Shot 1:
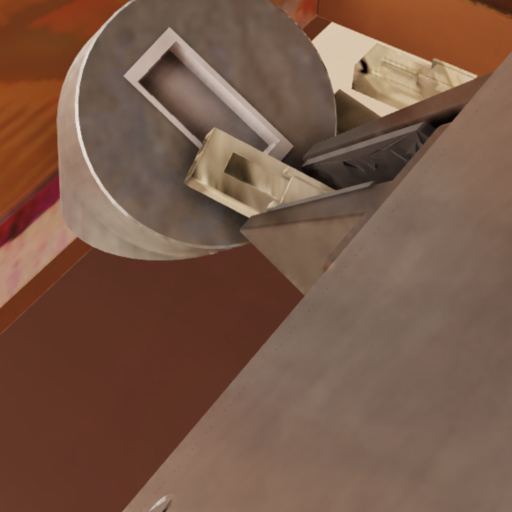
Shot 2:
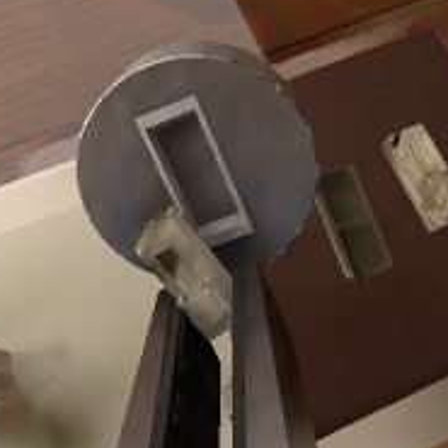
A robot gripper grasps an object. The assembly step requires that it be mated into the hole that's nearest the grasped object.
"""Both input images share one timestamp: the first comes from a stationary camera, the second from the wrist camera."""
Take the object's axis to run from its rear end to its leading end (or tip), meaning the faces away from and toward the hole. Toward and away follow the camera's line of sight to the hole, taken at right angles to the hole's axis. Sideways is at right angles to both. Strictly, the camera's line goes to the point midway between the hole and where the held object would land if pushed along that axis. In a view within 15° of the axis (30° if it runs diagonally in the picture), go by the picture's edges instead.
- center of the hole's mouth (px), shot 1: (209, 111)
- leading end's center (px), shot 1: (258, 192)
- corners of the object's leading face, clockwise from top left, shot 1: (205, 135), (332, 201), (311, 249), (183, 183)
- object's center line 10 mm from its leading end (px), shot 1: (272, 182)
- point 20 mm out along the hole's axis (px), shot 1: (240, 92)
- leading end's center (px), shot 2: (193, 265)
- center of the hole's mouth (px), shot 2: (195, 176)
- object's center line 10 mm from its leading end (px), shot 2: (189, 285)
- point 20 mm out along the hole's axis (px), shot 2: (189, 214)
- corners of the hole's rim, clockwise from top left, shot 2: (144, 128), (194, 109), (244, 222), (196, 240)
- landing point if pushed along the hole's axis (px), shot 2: (195, 251)
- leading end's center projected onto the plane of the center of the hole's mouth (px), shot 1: (247, 196)
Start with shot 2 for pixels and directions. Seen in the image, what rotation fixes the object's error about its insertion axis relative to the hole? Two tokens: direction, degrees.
clockwise 16
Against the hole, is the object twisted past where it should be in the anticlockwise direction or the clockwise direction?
anticlockwise
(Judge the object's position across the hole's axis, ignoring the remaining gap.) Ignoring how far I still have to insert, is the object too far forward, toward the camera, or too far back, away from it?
It's too far back.
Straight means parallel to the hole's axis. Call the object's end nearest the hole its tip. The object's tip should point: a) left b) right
a
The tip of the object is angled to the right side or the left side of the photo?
It is angled to the right side.
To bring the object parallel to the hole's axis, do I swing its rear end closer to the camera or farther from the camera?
farther
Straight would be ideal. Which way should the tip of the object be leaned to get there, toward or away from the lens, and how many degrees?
Toward the lens, 4°
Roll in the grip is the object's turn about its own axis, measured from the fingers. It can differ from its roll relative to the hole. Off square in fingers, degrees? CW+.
-16°
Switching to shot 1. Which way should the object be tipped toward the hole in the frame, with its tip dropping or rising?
rising
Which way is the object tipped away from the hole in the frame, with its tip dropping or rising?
dropping
